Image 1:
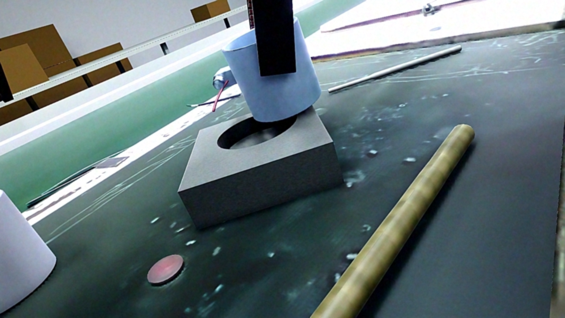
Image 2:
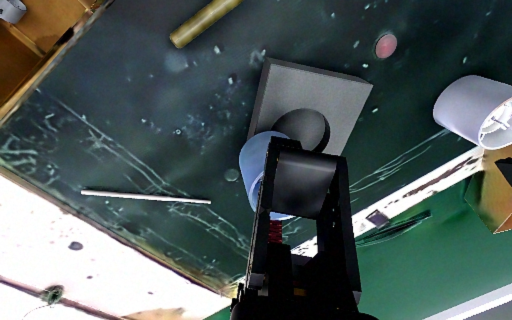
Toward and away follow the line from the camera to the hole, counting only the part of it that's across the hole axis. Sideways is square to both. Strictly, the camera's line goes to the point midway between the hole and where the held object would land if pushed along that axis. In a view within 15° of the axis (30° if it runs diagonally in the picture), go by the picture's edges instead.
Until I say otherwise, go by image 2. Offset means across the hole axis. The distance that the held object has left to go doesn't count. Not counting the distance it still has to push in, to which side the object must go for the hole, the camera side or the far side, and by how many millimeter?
To the camera side, 3.1 mm.
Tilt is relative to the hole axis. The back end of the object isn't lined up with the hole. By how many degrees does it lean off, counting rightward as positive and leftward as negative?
+6°
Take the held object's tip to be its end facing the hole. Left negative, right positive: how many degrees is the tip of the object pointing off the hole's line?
-6°
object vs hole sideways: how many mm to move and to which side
34.8 mm, right
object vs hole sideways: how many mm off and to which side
34.8 mm, left
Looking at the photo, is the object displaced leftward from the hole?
Yes
